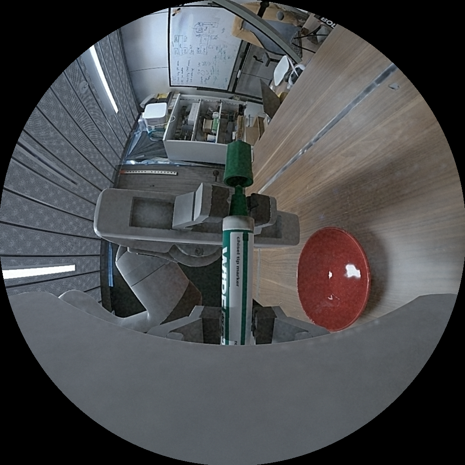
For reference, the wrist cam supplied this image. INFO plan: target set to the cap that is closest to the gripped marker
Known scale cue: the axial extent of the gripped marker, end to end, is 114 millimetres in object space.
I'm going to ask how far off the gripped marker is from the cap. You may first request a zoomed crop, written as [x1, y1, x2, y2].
[190, 160, 290, 260]
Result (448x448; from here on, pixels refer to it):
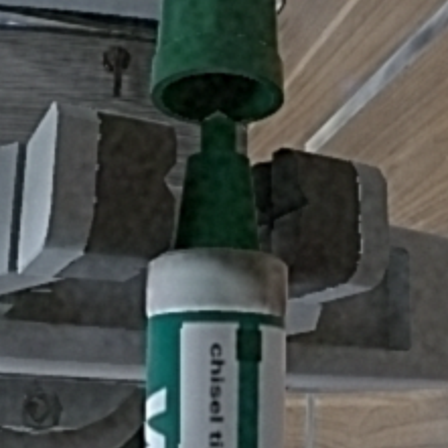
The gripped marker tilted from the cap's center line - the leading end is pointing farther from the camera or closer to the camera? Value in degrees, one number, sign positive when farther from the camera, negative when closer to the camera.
-1
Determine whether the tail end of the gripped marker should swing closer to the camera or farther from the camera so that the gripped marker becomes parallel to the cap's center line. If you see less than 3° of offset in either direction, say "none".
none
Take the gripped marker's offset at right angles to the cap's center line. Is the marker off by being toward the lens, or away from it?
Toward the lens, 2.3 mm.
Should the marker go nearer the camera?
No
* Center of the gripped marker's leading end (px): (218, 110)
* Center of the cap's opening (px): (217, 99)
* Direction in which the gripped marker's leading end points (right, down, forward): [0.02, -0.99, 0.12]
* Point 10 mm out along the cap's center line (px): (216, 169)
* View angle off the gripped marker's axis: 66°
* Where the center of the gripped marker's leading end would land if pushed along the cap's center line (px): (218, 91)
